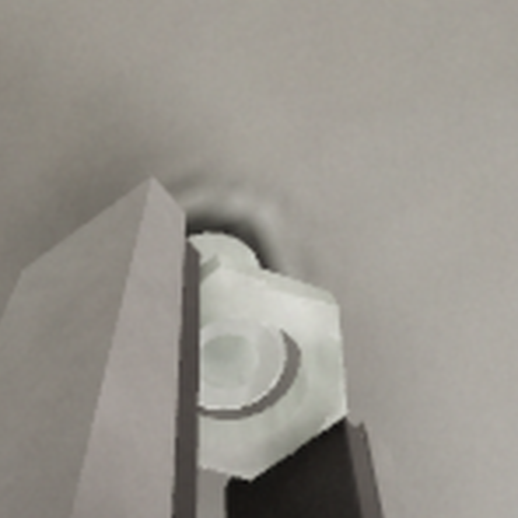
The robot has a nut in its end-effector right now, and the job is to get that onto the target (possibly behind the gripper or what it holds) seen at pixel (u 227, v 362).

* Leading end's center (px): x=231, y=360
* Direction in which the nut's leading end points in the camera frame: [-0.10, -0.32, 0.94]
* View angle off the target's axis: 30°
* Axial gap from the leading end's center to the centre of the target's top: 9.4 mm
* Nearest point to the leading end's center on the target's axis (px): x=240, y=417
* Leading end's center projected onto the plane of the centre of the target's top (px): x=219, y=309
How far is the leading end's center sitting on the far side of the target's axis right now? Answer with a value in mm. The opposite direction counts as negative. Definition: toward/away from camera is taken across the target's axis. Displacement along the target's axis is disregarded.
-5.5
